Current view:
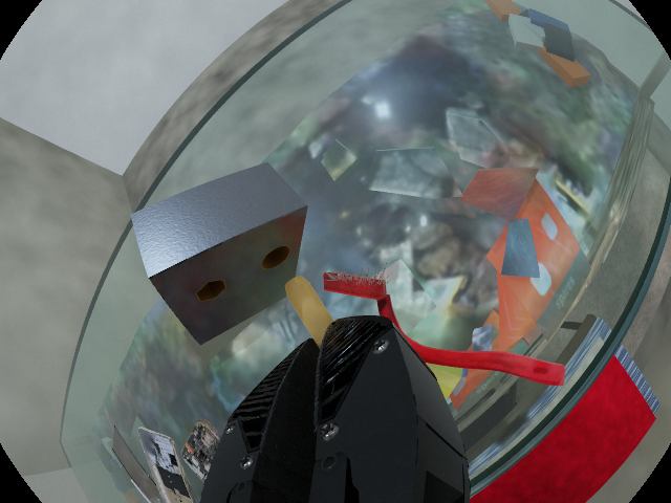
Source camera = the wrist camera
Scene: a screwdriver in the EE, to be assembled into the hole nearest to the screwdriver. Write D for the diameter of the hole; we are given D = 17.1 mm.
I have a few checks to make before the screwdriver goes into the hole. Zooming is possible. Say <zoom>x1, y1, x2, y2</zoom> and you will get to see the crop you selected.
<zoom>220, 200, 360, 340</zoom>
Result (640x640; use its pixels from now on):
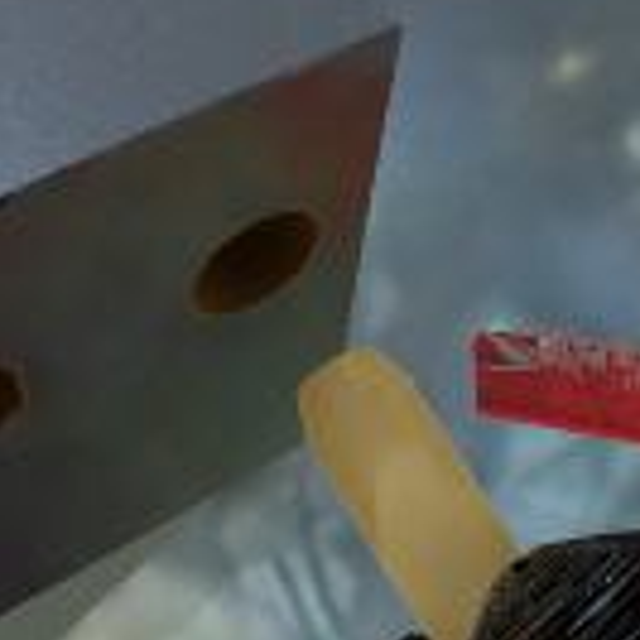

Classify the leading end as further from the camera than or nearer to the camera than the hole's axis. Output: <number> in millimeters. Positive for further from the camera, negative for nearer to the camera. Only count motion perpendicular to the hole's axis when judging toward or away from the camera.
0
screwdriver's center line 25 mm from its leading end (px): (456, 567)
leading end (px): (336, 373)
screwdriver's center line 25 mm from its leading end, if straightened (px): (475, 551)
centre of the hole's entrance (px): (257, 264)
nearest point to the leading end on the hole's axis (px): (338, 373)
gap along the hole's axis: 17 mm
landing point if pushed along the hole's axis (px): (255, 264)
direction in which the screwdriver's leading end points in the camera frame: [-0.54, -0.78, 0.32]
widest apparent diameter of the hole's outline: 148 px
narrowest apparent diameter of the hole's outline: 69 px
